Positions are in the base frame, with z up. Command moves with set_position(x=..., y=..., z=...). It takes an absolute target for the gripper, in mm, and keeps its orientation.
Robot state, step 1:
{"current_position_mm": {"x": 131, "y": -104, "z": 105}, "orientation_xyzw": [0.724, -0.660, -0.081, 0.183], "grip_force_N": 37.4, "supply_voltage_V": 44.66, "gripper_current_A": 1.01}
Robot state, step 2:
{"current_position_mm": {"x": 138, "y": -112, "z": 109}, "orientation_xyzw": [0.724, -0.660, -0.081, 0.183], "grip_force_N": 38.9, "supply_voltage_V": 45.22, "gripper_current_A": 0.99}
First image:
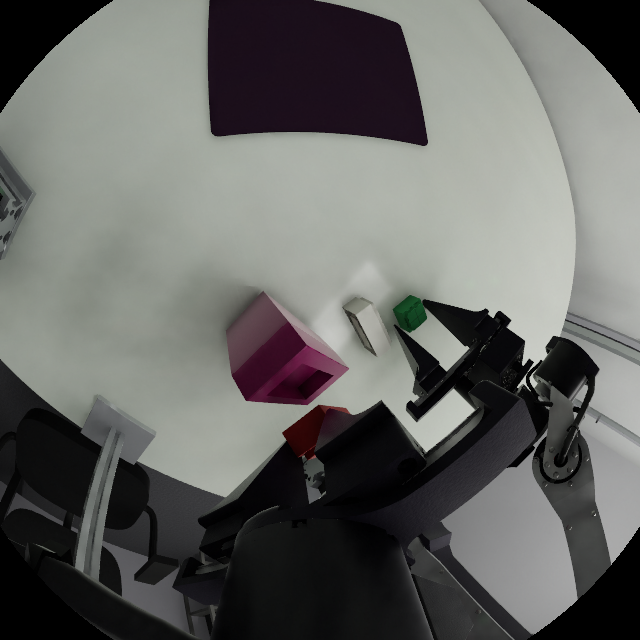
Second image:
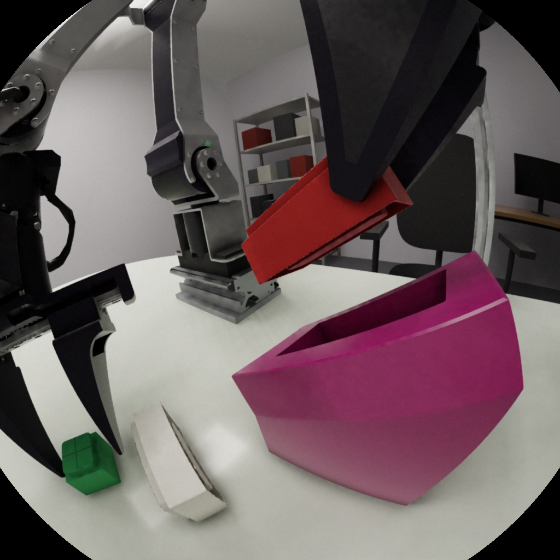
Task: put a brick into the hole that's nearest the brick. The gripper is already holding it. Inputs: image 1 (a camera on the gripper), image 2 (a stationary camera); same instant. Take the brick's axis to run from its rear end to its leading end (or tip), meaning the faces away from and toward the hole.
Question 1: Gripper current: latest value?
0.99 A
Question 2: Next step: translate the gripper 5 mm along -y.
set_position(x=138, y=-117, z=109)
